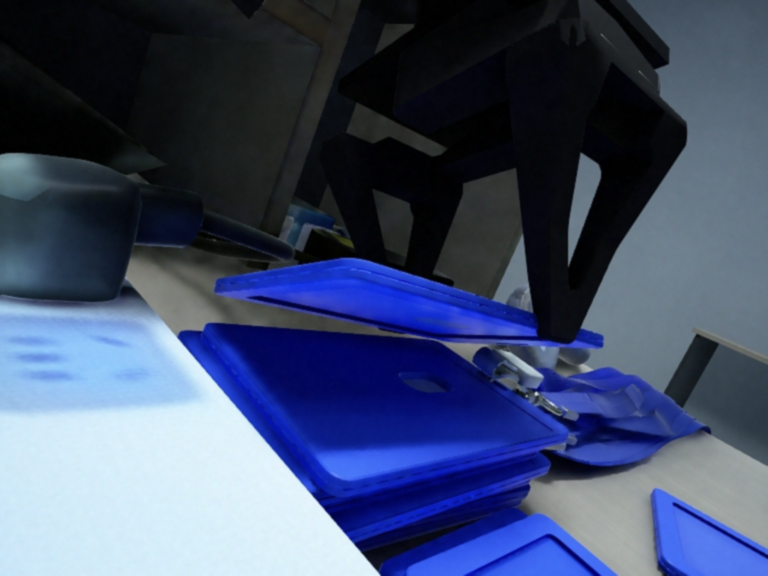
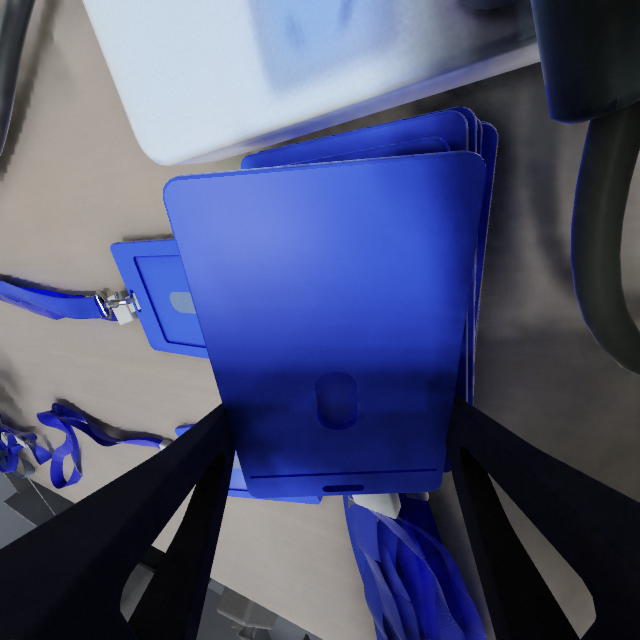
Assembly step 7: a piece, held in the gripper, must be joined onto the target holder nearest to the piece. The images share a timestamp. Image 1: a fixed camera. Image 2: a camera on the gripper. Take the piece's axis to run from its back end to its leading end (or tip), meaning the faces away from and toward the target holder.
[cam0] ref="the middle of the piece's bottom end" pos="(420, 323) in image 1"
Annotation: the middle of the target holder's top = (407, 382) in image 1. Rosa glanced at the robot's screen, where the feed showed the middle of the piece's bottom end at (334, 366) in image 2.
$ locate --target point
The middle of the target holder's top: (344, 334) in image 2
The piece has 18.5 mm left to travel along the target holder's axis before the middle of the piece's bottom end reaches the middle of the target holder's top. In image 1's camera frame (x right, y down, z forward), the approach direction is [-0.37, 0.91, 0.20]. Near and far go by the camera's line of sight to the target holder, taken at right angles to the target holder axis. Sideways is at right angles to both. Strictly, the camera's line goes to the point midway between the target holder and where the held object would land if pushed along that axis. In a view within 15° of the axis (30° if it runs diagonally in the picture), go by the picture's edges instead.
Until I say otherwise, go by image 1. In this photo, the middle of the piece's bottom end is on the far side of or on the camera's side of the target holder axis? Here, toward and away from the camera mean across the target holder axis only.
Far side

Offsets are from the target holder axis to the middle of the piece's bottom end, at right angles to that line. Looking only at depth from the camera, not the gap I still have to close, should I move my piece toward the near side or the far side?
Toward the near side.

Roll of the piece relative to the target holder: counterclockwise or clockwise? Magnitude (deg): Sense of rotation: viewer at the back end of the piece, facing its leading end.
7° clockwise

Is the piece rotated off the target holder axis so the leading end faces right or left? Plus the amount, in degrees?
17° right

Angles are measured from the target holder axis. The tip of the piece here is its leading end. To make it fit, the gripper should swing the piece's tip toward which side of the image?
Left

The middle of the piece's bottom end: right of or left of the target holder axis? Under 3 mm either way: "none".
Left

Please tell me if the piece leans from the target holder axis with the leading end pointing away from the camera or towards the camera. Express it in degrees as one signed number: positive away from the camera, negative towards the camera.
-20

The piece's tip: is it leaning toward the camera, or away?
toward

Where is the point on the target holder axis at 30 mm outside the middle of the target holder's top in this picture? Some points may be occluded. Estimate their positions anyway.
(444, 296)

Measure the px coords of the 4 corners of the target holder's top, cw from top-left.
(198, 319), (436, 338), (576, 432), (338, 485)

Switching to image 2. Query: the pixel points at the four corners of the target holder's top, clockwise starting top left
(222, 175), (448, 131), (455, 477), (291, 435)

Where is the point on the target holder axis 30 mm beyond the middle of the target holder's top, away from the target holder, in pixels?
(300, 385)

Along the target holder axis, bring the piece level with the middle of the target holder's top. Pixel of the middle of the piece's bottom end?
(357, 336)

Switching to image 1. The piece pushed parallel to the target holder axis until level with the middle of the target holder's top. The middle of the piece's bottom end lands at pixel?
(398, 374)

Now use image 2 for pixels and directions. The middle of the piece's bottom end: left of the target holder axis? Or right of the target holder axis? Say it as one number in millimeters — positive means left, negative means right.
-4.0

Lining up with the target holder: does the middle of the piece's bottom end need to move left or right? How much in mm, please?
4.0 mm left
